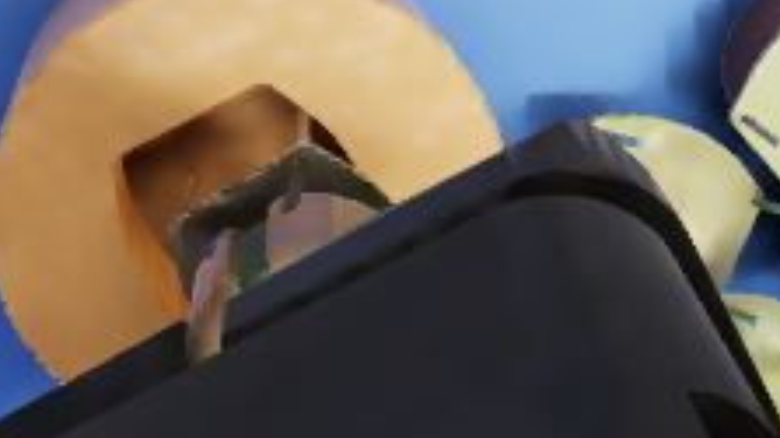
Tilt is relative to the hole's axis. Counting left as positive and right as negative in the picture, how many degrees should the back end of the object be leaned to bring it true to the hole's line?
-6.3°
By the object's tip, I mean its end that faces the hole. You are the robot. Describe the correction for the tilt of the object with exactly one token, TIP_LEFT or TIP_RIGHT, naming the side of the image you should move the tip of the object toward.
TIP_LEFT
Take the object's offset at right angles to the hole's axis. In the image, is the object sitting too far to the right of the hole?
Yes
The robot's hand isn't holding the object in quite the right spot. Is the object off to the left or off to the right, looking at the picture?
It's off to the right.
